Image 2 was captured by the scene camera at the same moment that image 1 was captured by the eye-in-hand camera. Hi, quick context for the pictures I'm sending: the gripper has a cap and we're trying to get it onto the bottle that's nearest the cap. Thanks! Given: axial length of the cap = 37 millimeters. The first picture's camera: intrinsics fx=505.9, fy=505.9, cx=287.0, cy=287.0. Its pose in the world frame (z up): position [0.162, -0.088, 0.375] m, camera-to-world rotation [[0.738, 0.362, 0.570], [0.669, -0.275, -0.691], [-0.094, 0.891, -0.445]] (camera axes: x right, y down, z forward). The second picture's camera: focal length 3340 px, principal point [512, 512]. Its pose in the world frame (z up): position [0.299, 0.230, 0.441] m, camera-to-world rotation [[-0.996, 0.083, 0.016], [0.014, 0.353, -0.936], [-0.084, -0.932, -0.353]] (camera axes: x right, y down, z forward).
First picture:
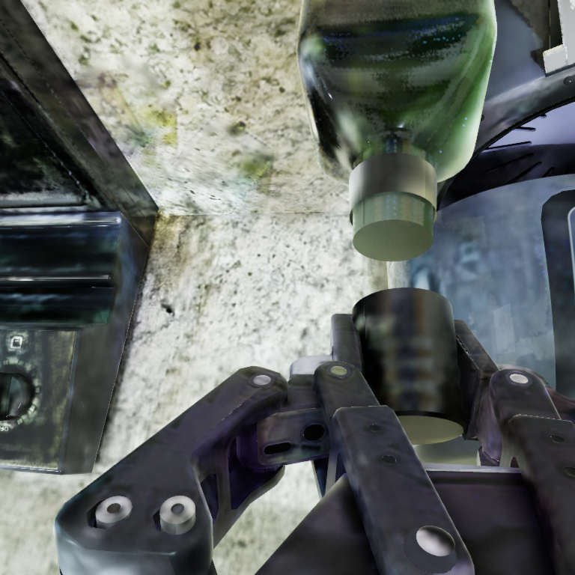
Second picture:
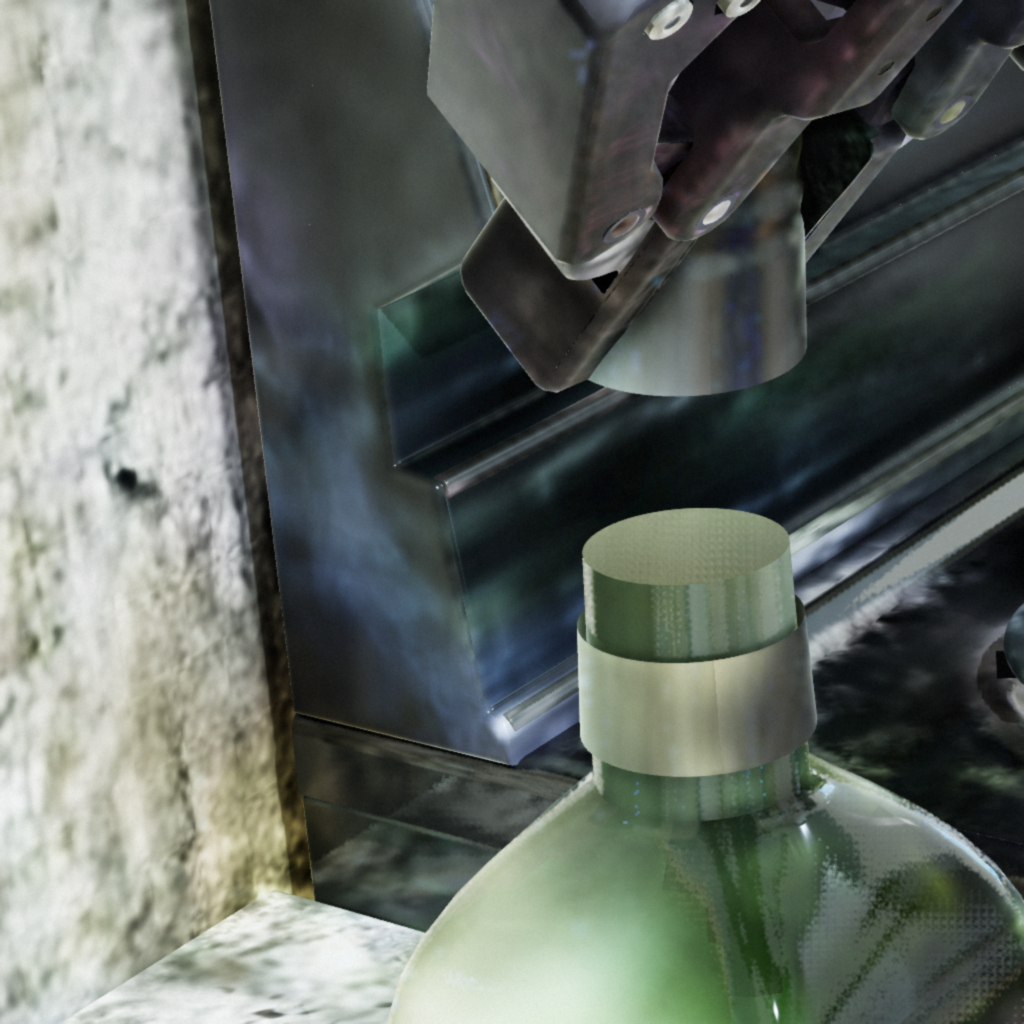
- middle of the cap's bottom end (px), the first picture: [401, 312]
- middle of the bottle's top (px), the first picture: [392, 242]
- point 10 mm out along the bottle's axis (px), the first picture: [392, 267]
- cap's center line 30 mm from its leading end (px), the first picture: [407, 405]
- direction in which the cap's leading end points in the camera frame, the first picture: [0.06, -0.85, 0.52]
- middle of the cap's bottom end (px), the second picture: [685, 348]
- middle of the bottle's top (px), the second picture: [685, 545]
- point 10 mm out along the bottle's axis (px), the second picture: [680, 474]
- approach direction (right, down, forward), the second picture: [0.08, 0.93, 0.35]
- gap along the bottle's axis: 28.9 mm
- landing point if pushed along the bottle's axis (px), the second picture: [700, 557]
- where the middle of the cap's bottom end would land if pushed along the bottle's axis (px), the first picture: [400, 235]
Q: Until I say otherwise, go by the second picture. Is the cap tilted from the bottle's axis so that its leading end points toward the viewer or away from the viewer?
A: away
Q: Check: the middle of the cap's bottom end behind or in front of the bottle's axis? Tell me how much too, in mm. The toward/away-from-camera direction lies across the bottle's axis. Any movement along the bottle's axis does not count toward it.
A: in front, 4.7 mm
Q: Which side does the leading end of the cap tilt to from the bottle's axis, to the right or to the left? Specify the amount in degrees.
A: left, 2°
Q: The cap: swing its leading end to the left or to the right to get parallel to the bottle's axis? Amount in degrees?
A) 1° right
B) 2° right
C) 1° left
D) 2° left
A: B
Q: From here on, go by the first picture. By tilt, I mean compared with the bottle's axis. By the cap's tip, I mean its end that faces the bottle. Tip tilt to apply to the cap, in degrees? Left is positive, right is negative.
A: -3°
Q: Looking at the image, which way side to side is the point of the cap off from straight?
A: Left
